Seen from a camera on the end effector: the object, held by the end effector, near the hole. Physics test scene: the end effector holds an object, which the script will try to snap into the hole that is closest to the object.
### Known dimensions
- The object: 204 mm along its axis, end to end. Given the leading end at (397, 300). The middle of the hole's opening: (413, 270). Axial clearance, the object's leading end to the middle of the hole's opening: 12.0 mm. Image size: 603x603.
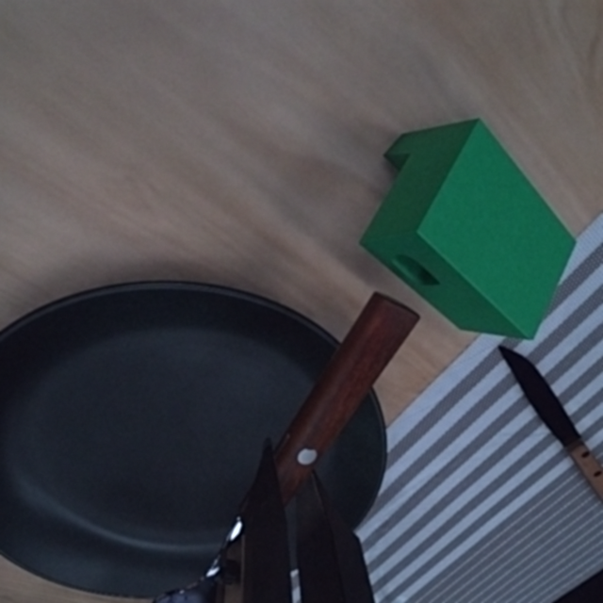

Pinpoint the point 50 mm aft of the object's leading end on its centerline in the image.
(319, 419)
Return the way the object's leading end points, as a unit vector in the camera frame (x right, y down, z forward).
[0.51, -0.84, -0.18]
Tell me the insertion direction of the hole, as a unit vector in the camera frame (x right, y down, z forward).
[0.51, -0.84, 0.18]
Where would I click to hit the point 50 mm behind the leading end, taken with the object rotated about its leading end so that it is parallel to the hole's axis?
(322, 440)
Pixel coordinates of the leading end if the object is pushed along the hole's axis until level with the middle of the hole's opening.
(414, 270)
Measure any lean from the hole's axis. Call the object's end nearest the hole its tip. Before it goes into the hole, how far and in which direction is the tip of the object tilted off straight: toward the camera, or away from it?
20° toward the camera
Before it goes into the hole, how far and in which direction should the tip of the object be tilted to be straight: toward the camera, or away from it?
20° away from the camera
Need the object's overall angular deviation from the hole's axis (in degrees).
21°
